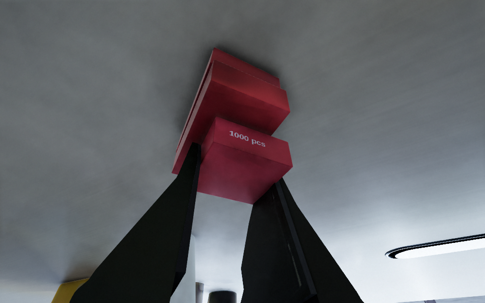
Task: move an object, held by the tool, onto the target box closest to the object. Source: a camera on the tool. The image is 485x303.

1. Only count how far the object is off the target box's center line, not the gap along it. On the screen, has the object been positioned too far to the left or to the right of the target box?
It has been positioned too far to the right.
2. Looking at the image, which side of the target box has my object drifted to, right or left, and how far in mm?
Right, 8.0 mm
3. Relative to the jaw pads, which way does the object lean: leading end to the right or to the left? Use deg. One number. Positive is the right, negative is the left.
1
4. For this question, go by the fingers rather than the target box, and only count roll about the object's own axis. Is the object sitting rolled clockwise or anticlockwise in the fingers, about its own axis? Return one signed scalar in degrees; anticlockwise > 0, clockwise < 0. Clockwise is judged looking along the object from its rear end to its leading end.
0
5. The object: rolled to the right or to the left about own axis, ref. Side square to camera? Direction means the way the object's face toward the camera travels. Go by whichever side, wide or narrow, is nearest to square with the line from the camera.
right
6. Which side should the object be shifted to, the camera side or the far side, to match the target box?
The camera side, 3.5 mm.
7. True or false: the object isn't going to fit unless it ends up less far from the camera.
True
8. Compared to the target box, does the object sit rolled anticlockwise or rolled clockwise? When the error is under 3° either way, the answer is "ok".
ok
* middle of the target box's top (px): (222, 147)
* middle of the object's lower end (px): (237, 154)
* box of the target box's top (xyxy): [170, 78, 291, 188]
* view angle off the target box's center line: 47°
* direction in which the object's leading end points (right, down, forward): [-0.01, -0.74, 0.67]
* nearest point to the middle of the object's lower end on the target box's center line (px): (222, 149)
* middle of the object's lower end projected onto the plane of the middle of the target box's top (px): (237, 152)
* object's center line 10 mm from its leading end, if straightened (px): (236, 168)
